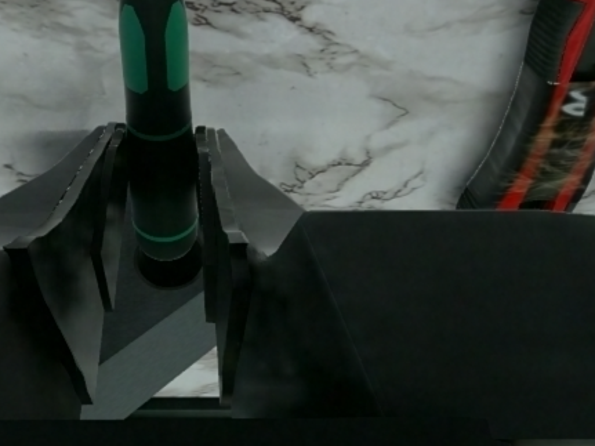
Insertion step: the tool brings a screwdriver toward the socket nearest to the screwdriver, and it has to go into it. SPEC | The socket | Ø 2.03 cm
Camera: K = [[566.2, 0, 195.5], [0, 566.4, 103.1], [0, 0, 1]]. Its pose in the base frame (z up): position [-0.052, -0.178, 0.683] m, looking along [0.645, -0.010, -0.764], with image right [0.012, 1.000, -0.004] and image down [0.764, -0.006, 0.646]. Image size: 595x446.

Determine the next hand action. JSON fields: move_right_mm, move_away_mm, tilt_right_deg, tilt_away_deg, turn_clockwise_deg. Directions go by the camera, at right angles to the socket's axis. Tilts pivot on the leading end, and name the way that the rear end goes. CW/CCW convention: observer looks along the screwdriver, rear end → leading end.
{"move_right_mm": 0.7, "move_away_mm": -2.0, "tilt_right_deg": 0, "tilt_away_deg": -1, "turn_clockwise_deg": 0}

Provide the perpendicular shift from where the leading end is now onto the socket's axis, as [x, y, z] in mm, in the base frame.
[0.0, 0.9, 1.9]

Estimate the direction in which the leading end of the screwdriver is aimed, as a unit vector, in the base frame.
[1.00, -0.01, 0.01]

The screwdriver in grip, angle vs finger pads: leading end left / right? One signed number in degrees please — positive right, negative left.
0

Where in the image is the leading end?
[166, 239]

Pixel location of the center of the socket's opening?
[170, 257]

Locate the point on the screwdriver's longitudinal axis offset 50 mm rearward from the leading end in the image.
[158, 111]

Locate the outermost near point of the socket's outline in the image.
[172, 287]

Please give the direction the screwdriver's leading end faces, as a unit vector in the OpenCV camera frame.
[0.01, 0.77, 0.64]

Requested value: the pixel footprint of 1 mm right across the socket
3.3

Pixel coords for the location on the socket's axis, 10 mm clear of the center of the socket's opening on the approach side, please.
[168, 237]

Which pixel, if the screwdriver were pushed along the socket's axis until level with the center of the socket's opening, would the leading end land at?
[167, 252]

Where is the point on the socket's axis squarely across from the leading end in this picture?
[169, 244]
